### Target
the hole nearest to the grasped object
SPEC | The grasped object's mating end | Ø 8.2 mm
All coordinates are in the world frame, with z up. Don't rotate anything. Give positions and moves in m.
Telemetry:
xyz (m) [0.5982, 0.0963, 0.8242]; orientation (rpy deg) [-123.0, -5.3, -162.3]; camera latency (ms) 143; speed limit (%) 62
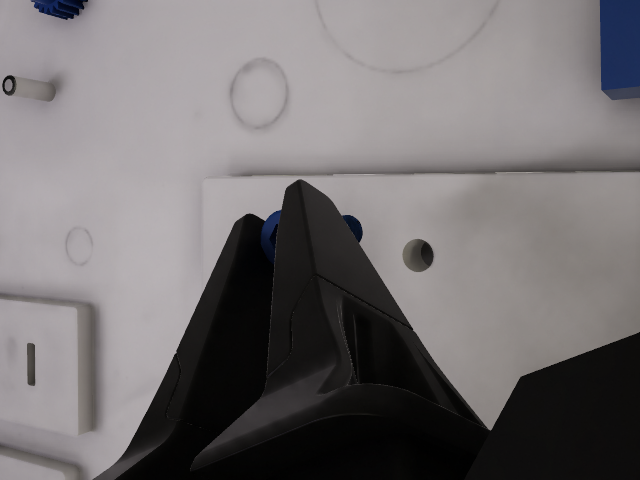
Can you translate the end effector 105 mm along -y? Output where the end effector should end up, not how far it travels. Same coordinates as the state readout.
[0.5982, -0.0087, 0.8242]
